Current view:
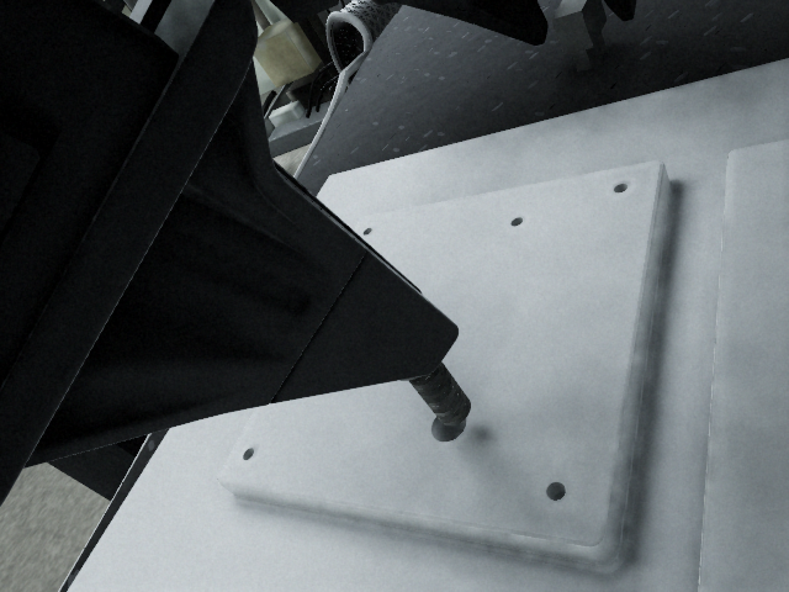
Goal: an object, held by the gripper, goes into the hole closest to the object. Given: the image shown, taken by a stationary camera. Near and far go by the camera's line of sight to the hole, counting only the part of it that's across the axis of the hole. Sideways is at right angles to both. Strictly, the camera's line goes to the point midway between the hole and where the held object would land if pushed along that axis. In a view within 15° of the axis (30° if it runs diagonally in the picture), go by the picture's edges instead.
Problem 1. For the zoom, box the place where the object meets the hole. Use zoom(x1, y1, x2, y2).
zoom(390, 350, 520, 480)
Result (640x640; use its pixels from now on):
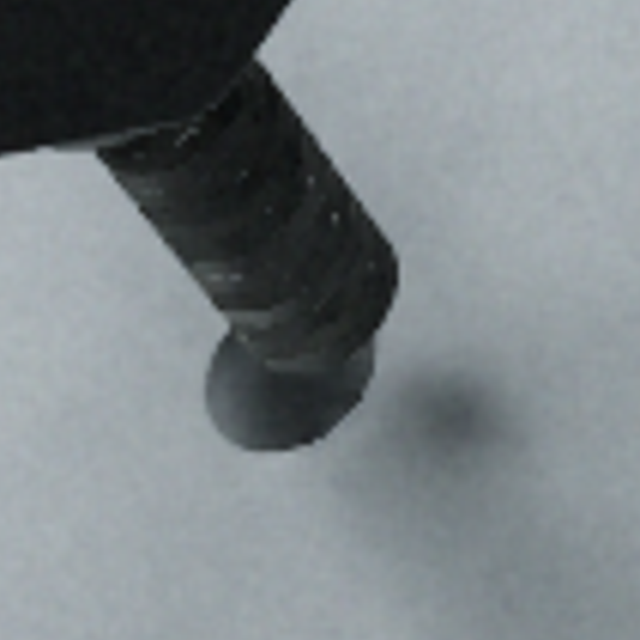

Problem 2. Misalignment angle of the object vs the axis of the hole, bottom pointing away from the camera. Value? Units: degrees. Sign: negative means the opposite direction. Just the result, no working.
0.0

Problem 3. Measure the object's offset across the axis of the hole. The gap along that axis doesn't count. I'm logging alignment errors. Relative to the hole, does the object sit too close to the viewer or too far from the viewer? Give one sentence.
It sits too close to the viewer.

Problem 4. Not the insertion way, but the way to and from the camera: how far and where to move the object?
3.2 mm farther from the camera
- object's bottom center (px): [322, 300]
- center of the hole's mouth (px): [289, 366]
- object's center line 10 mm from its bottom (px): [227, 173]
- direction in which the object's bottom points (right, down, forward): [0.48, 0.66, 0.58]
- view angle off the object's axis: 42.8°
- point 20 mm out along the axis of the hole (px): [92, 123]
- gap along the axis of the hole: 5.5 mm
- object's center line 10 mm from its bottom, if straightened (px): [225, 175]
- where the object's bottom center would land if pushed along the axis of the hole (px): [372, 364]
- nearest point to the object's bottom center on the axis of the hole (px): [238, 303]
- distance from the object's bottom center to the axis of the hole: 4.5 mm
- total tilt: 0.8°
